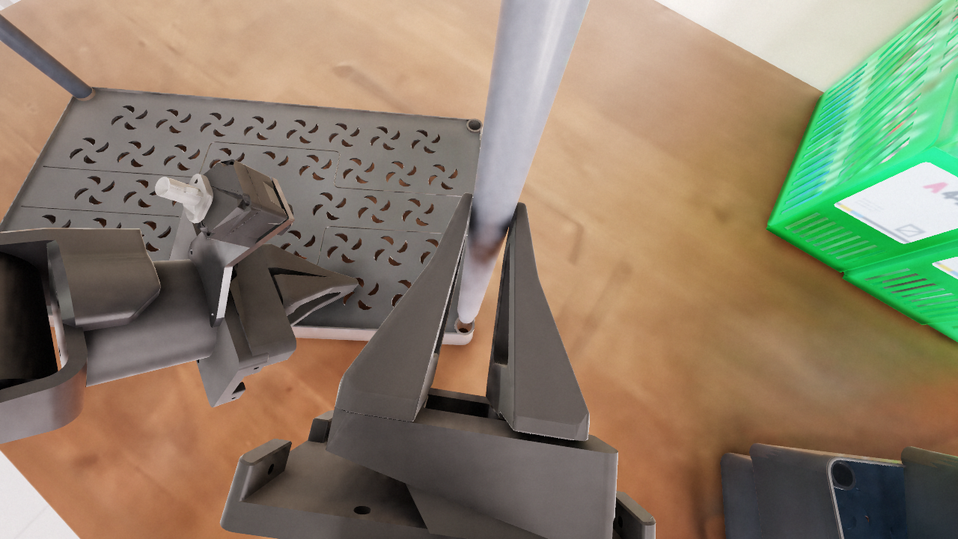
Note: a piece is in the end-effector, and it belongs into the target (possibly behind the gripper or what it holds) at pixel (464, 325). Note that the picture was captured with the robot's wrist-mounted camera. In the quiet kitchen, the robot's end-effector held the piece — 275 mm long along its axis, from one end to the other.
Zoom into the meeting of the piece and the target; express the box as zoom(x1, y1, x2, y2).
zoom(420, 280, 520, 380)
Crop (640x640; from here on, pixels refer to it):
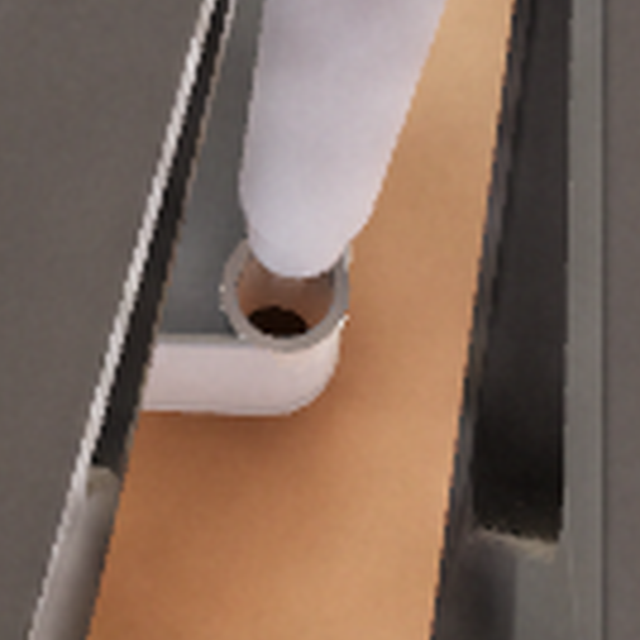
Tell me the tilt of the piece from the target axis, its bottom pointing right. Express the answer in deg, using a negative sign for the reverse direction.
-1.5
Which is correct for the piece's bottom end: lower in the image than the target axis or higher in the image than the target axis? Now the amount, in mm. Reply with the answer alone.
5 mm higher
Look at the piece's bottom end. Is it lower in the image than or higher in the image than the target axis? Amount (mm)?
5 mm higher
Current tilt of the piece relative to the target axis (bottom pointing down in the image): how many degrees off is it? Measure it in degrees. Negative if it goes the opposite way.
4.7
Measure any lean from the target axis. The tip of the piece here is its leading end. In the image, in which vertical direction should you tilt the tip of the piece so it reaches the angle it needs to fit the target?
Up
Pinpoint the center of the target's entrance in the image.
[285, 287]
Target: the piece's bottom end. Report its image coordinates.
[297, 228]
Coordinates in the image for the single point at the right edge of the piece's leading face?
[347, 229]
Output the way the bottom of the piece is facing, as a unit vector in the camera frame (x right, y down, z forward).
[-0.10, 0.40, 0.91]
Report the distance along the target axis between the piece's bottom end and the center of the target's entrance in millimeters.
Unclear from nearly end-on: probably 0 to 21 mm. A look from the side would help.
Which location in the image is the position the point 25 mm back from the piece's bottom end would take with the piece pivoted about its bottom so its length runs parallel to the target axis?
[306, 186]
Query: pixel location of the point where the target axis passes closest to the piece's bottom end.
[289, 271]
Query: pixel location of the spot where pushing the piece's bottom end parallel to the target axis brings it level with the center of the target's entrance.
[293, 246]
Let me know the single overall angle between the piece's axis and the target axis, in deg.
4.9
